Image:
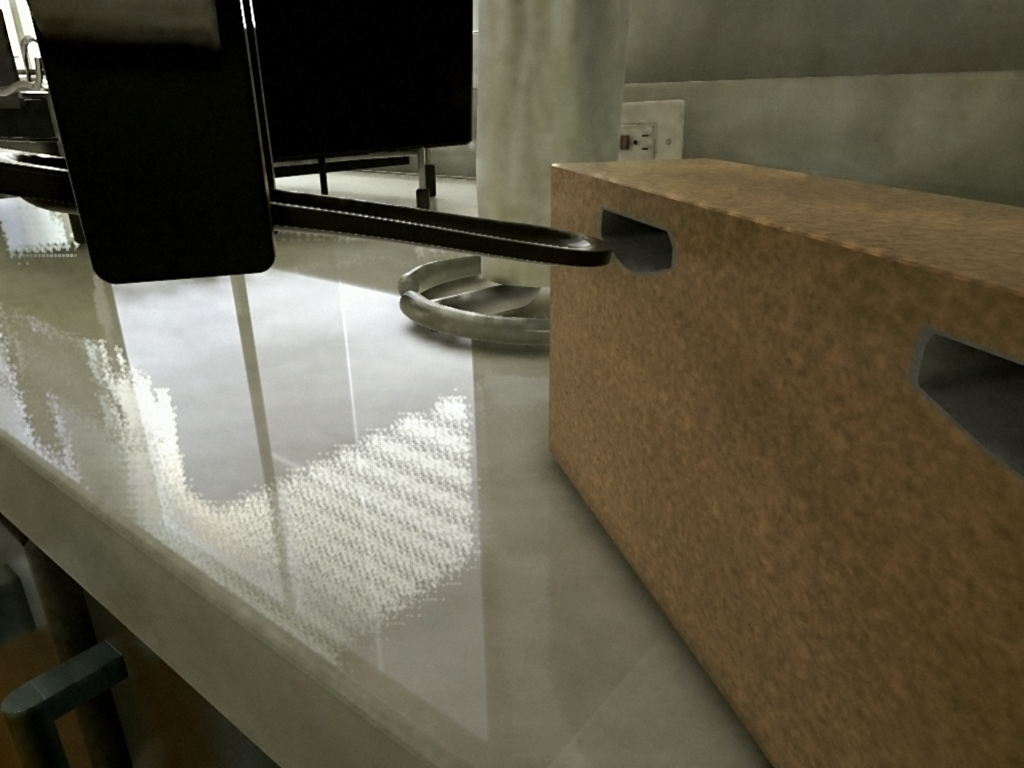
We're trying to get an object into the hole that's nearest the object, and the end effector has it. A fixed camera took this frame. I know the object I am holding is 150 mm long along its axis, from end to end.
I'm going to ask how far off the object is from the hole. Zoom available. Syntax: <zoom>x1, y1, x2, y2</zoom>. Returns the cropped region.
<zoom>250, 0, 810, 560</zoom>
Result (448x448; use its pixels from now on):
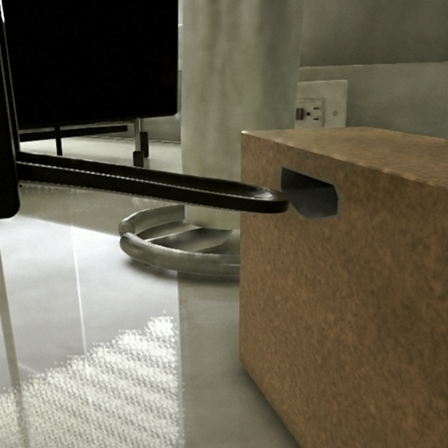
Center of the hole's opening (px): (306,196)

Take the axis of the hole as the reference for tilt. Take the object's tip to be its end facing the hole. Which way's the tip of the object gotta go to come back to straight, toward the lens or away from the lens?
Toward
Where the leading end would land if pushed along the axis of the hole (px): (308,197)

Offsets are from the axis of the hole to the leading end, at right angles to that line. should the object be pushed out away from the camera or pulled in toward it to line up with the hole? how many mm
pushed out away from the camera, 1 mm

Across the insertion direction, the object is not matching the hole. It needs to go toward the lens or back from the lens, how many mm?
Back from the lens, 1 mm.
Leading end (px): (284,199)
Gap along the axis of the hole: 5 mm

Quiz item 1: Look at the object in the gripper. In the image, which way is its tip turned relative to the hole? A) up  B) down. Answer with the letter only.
B
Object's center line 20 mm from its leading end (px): (193,192)
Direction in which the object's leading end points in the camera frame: [0.95, 0.01, 0.30]
